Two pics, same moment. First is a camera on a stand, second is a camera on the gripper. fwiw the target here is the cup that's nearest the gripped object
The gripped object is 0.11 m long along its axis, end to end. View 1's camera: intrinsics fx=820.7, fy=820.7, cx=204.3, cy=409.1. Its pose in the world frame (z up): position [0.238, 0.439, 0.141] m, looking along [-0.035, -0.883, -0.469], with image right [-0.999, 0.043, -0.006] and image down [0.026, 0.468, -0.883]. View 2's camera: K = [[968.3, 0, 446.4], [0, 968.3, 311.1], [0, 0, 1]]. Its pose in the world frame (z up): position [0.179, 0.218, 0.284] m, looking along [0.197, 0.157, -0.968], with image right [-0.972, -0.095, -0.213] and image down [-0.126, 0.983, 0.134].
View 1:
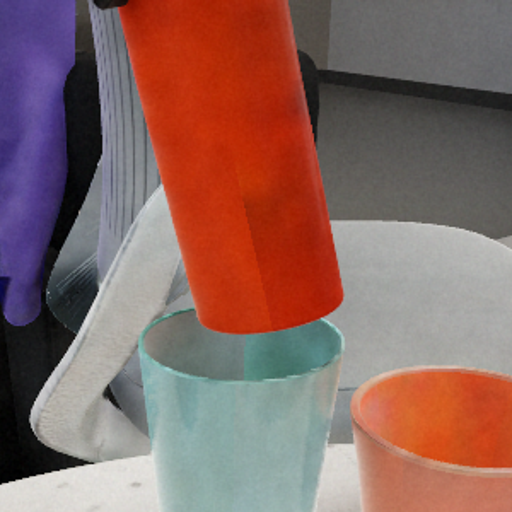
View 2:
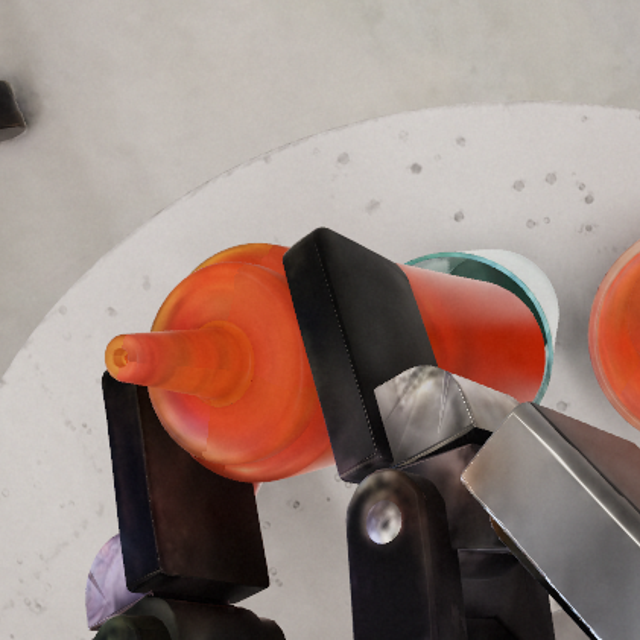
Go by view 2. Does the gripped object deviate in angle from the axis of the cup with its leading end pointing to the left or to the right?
Right
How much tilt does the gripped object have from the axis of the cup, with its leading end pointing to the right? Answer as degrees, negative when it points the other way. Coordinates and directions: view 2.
+9
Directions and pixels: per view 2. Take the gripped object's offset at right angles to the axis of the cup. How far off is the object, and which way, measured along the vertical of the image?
1.0 mm toward the top
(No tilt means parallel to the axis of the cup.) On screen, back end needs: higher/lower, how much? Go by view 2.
Lower, 6°
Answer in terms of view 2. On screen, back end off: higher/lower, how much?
Higher, 6°
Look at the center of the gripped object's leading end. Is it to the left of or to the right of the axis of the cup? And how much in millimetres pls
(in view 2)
Right, 7.0 mm
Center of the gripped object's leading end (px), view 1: (270, 310)
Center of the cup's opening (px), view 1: (241, 338)
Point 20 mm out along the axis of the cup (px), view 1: (242, 255)
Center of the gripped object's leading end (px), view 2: (474, 356)
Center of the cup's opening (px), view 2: (449, 354)
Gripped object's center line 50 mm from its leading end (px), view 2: (379, 374)
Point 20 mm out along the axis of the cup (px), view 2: (430, 370)
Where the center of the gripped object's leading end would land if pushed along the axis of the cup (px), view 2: (479, 351)
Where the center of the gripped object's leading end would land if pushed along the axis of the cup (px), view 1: (270, 335)
